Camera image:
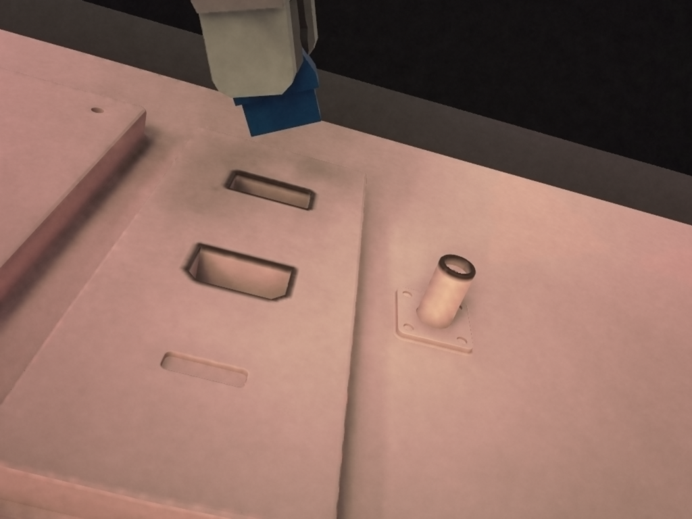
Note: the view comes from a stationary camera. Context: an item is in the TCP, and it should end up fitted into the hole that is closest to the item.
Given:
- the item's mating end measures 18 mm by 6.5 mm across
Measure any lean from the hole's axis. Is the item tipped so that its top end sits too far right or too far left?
left

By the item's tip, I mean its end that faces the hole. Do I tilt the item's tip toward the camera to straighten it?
No.

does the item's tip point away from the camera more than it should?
no

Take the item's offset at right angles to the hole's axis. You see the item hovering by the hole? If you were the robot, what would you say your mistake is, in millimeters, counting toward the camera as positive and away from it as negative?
-7.3 mm

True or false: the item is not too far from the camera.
False

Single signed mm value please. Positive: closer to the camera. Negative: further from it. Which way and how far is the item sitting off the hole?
-7.3
